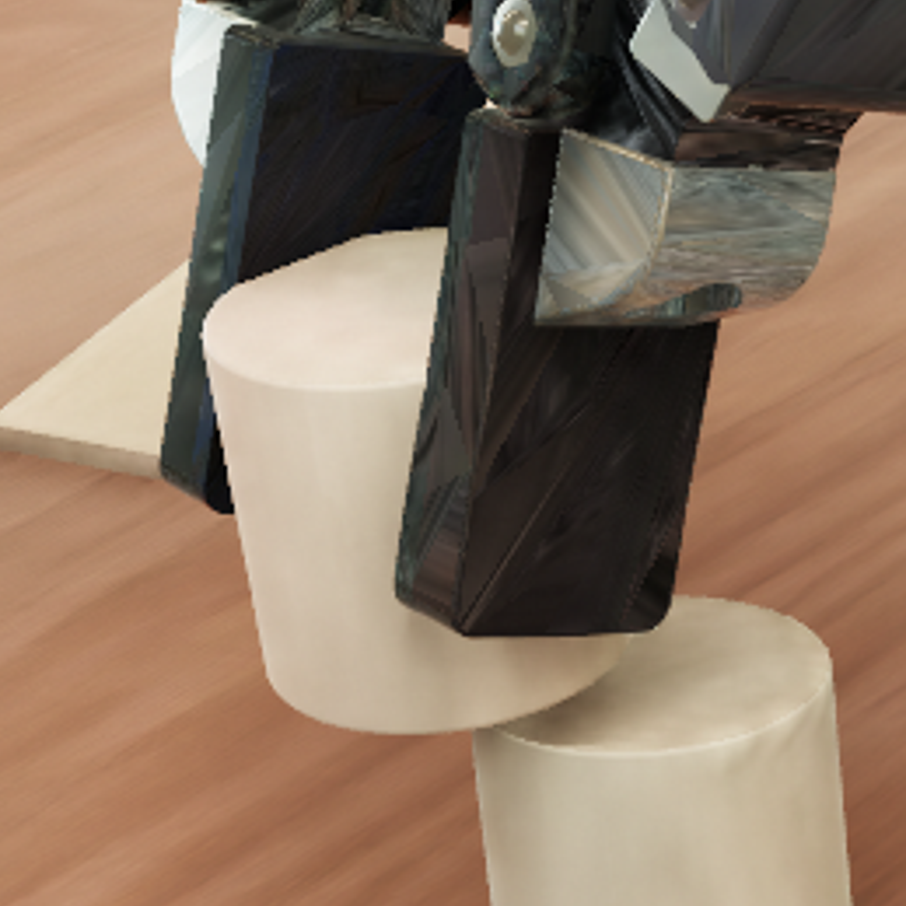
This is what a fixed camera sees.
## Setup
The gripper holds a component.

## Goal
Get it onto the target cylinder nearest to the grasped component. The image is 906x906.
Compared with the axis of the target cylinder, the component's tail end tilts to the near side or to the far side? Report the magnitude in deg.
Near side, 3°
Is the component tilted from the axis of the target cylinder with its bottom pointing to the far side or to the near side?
Far side
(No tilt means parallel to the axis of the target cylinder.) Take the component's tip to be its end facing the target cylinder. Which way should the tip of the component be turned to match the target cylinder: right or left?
Left
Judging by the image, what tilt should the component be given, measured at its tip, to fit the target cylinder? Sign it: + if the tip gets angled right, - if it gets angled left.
-3°
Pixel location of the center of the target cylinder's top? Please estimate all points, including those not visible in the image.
x=648, y=668
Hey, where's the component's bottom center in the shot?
x=451, y=645
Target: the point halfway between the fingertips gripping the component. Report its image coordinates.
x=405, y=562
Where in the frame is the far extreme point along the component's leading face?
x=446, y=561
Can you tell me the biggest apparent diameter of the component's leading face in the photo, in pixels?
371 px
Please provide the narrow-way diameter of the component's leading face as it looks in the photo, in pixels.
171 px
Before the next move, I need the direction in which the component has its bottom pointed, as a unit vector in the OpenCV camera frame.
[0.11, 0.89, 0.45]
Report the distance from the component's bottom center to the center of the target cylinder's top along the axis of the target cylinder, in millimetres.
3 mm
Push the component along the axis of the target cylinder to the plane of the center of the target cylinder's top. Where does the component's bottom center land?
x=455, y=682
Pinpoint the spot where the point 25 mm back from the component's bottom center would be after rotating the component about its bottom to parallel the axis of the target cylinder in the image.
x=420, y=346
